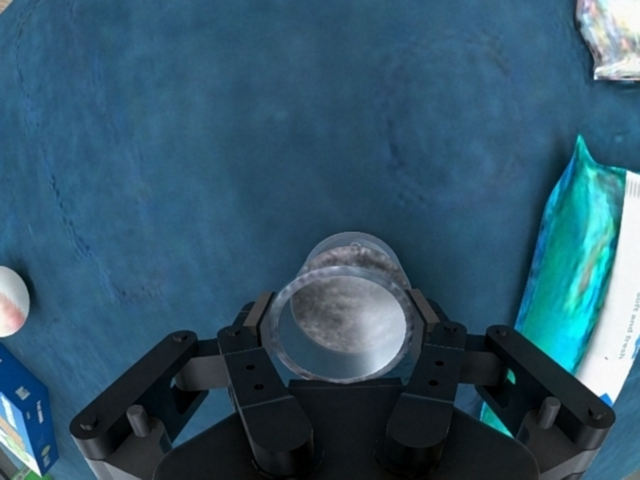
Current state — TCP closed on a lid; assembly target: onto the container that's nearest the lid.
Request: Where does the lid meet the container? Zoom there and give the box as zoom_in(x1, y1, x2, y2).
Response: zoom_in(170, 170, 430, 430)
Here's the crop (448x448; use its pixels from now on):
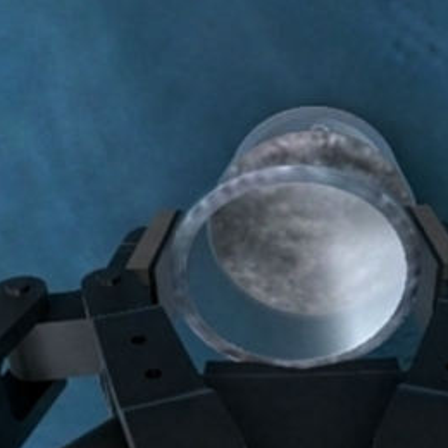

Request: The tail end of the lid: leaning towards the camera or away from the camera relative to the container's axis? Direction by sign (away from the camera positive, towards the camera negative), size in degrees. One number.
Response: 4.0

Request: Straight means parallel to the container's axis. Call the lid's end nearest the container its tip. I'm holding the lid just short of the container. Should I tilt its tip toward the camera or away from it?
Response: Away from the camera.

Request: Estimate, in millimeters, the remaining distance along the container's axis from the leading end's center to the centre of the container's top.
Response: 19.4 mm

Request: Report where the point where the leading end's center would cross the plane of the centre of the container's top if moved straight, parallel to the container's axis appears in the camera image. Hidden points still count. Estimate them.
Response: (298, 233)

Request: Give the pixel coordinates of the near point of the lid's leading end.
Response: (302, 156)

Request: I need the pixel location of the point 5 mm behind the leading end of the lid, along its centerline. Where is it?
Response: (295, 280)

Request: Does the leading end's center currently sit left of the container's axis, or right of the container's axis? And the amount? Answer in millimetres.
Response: left, 3.8 mm

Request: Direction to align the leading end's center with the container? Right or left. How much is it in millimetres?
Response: right, 3.8 mm

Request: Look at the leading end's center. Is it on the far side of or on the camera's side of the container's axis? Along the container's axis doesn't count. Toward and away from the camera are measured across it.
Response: far side

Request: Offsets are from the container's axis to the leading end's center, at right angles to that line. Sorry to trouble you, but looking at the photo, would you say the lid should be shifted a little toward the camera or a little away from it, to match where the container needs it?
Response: toward

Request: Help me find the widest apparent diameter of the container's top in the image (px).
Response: 211 px

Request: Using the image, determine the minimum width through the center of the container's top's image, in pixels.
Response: 188 px

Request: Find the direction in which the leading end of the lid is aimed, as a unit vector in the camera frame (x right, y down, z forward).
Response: [0.04, -0.34, 0.94]

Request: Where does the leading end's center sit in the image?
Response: (295, 268)

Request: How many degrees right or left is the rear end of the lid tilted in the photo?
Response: 3.8° right.

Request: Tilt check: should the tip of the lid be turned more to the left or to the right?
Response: right

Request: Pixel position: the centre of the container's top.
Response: (312, 230)

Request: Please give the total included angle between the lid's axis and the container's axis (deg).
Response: 5.5 degrees
